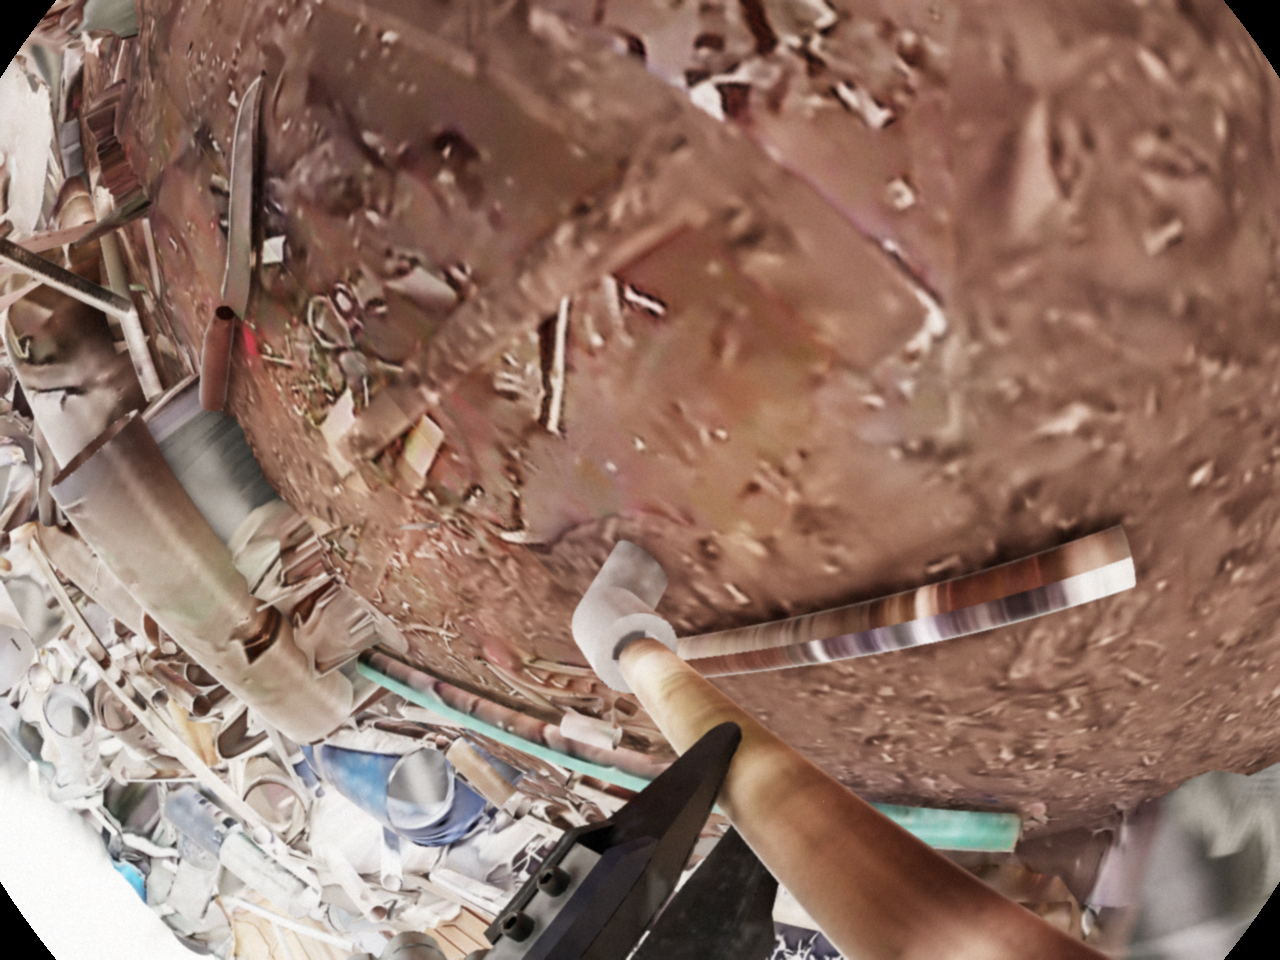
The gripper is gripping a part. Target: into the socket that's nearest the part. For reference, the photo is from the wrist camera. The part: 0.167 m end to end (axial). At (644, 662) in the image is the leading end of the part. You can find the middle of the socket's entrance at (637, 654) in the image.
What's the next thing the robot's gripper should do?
Swing the part's back end 6° right and 8° down in the image, pivoting on its leading end. Shift the part 1 mm right and 2 mm down in the image. Then slide it straight in.
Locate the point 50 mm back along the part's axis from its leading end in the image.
(691, 712)
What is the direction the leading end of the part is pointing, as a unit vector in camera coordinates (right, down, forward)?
[-0.23, 0.07, 0.97]
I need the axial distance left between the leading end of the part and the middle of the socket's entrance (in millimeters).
11 mm
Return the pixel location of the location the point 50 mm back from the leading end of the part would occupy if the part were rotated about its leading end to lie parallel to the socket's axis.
(709, 731)
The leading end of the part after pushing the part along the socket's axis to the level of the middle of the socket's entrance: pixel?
(633, 650)
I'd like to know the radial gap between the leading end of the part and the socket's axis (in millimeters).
2 mm
